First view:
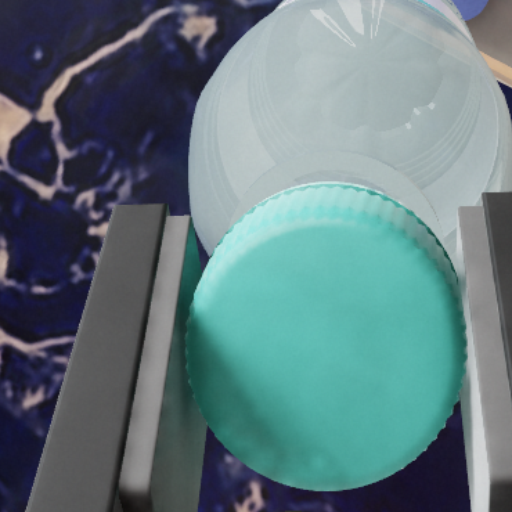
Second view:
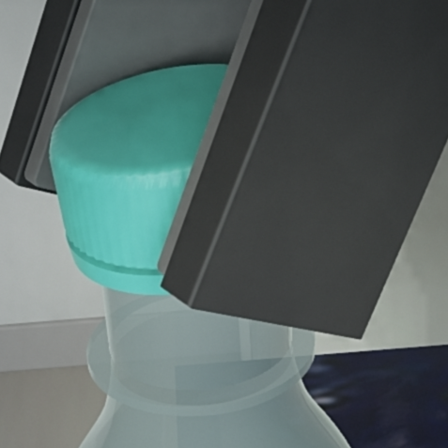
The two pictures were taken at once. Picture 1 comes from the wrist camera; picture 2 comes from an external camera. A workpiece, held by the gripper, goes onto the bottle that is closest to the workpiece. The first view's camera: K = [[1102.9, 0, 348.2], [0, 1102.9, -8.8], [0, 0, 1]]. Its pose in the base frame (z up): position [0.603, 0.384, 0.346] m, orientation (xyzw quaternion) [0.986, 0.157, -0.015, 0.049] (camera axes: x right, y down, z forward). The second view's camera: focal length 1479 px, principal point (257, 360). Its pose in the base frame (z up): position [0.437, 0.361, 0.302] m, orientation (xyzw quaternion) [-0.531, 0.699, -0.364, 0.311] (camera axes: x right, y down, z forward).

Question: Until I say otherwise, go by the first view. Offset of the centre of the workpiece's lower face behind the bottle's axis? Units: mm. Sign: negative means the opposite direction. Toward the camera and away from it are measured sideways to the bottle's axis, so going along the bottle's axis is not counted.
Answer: 0.5
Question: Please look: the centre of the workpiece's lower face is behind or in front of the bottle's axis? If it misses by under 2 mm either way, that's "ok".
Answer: ok
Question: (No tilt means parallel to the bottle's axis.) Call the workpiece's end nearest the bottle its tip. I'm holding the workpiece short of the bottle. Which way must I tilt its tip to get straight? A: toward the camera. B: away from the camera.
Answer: A
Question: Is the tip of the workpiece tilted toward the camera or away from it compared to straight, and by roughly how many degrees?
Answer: Away from the camera, 6°
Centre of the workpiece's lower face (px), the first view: (330, 312)
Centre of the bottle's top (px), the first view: (334, 261)
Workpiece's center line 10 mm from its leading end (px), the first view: (327, 335)
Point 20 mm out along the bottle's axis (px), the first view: (324, 315)
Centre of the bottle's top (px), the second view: (200, 338)
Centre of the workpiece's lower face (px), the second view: (193, 226)
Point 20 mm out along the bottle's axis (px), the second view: (190, 211)
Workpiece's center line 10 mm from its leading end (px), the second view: (179, 160)
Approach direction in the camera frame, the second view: [0.05, 0.84, 0.54]
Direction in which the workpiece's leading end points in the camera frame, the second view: [0.15, 0.81, 0.56]
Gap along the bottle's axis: 17.2 mm
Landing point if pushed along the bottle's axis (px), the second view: (202, 335)
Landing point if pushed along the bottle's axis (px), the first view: (337, 266)
